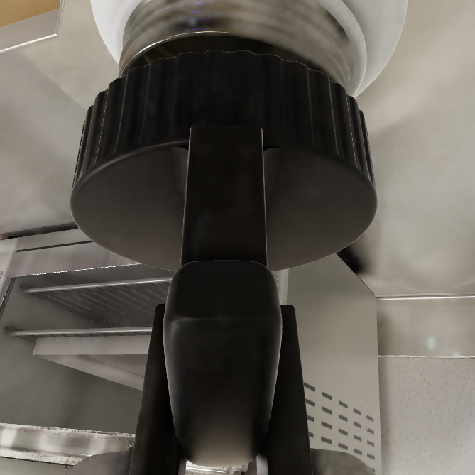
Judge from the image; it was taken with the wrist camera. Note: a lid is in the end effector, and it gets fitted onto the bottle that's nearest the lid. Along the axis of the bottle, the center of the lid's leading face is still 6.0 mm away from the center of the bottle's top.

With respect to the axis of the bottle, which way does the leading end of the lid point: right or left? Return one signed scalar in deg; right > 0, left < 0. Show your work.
Leading end at (226, 144)
50 mm back along its center line: (224, 359)
If it were straight, that would be at (192, 358)
The difference has a component of 31.6 px right
At about 5.13 px/mm, that's 31.6 / 5.13 = 6.2 mm
Its back end leans asin(6.2 / 50) = 7° that way, so its leading end points left
Answer: -7
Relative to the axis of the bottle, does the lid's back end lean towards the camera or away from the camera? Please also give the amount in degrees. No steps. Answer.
towards, 1 degree
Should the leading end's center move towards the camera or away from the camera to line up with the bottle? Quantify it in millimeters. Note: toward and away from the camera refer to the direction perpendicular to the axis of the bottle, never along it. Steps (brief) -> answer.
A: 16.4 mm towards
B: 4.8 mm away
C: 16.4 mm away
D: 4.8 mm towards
Leading end at (226, 144), bottle at (229, 114)
Gap along the axis ≈ 6.0 mm
Pushed straight on, it lands at (229, 125)
Its miss has a component of 11.0 px away from the camera
Scale that way ≈ 2.28 px/mm
Offset = 11.0 / 2.28 = 4.8 mm
Answer: D
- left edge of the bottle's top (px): (114, 96)
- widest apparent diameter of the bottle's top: 234 px
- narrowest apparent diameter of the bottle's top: 137 px
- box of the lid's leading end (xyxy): [84, 48, 366, 207]
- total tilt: 7 degrees
